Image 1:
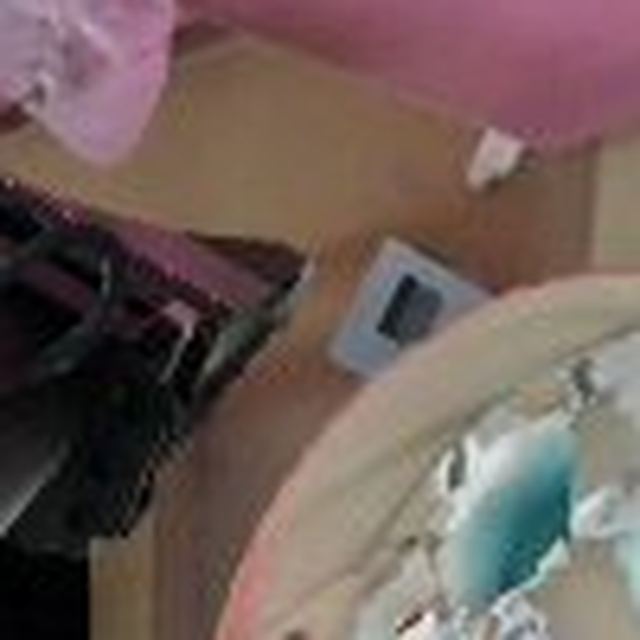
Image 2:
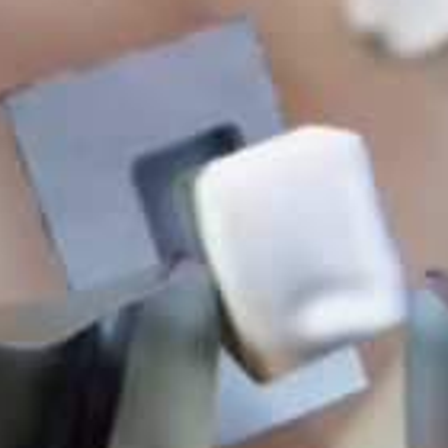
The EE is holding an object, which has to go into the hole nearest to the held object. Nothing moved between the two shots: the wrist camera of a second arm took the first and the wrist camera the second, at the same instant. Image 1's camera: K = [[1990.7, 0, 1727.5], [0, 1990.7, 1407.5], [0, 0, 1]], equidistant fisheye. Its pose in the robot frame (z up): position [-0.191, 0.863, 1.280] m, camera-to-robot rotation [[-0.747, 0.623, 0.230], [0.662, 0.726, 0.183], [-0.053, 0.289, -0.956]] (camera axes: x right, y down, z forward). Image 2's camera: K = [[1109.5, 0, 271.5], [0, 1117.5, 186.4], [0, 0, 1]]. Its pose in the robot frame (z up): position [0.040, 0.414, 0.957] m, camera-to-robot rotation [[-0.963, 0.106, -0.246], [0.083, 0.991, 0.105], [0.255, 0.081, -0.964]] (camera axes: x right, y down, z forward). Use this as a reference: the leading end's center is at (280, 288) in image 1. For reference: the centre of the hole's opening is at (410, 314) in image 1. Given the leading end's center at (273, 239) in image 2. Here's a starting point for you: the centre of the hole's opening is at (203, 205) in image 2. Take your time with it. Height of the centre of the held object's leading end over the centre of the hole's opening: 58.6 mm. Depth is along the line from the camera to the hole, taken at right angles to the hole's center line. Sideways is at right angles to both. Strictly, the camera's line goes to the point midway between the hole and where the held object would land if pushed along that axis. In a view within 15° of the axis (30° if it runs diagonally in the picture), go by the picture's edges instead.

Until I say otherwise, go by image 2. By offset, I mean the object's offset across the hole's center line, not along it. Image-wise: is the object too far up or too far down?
Too far up
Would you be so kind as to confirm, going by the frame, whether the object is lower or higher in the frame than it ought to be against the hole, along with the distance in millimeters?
Higher, 1.7 mm
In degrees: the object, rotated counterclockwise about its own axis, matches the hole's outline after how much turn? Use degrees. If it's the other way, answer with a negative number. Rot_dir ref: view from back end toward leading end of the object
1
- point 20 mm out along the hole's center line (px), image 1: (371, 303)
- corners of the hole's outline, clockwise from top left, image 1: (404, 272), (447, 298), (417, 356), (375, 330)
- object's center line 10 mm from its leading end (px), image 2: (296, 251)
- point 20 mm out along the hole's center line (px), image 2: (229, 217)
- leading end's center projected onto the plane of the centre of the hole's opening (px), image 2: (184, 195)
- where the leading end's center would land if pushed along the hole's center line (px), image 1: (402, 318)
